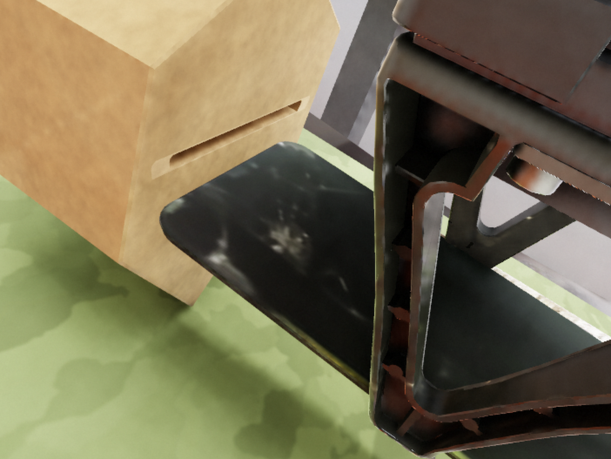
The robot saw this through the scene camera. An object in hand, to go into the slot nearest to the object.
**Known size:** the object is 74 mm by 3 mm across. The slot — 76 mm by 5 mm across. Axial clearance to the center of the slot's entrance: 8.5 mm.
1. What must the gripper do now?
Swing the object's rear end 3° up in the image and 3° towards the camera, pivoting on its leading end. Shift the object 14 mm up in the image and 14 mm away from the camera. Then push it straight in.
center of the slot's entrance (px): [246, 129]
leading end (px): [230, 170]
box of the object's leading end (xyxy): [155, 140, 283, 212]
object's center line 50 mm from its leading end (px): [371, 269]
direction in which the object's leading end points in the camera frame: [-0.80, -0.56, 0.22]
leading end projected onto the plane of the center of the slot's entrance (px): [208, 156]
